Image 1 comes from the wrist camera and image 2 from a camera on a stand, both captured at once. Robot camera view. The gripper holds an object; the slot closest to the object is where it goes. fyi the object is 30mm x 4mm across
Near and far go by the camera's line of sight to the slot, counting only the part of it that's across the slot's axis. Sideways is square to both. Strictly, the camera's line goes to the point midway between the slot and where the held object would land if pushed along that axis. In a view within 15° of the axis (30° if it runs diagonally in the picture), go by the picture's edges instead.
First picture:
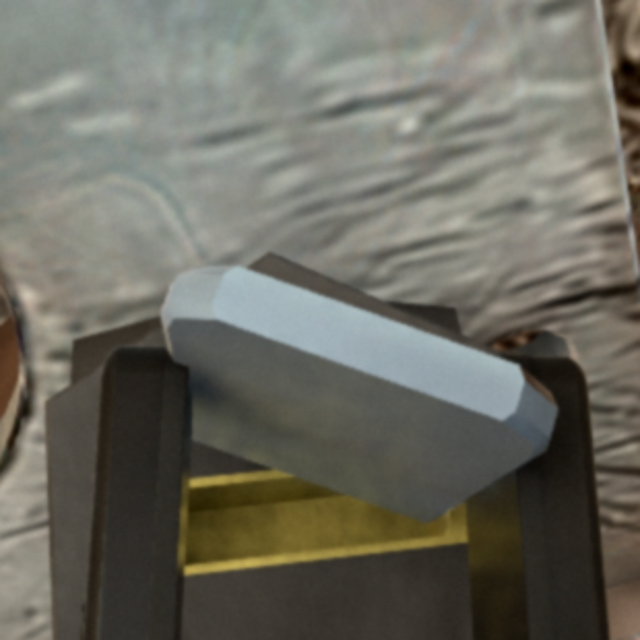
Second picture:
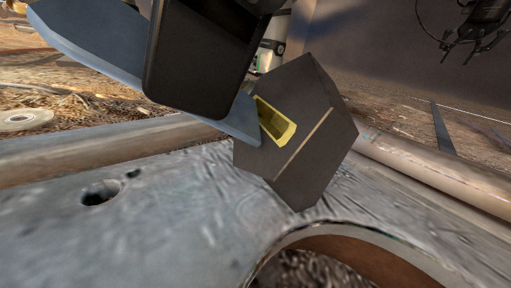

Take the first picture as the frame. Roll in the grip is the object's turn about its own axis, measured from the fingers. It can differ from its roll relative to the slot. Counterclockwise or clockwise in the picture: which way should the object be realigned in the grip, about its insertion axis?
counterclockwise
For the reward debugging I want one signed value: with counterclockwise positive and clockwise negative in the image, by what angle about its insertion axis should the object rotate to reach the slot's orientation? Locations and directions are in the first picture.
25°
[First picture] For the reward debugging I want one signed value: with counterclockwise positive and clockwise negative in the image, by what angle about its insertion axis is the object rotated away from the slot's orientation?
-25°
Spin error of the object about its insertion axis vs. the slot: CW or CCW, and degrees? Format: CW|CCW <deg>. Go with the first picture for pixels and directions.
CW 25
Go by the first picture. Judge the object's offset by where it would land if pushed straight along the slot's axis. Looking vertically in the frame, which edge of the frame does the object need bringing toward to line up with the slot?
The bottom edge
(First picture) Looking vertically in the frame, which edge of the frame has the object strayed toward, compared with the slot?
The top edge
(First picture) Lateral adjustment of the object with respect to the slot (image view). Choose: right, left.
Left
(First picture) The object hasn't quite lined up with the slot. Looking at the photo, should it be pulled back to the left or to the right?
It should be pulled back to the left.
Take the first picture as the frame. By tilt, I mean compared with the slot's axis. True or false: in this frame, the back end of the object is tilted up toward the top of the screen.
False
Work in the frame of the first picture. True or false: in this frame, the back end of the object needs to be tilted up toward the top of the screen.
True
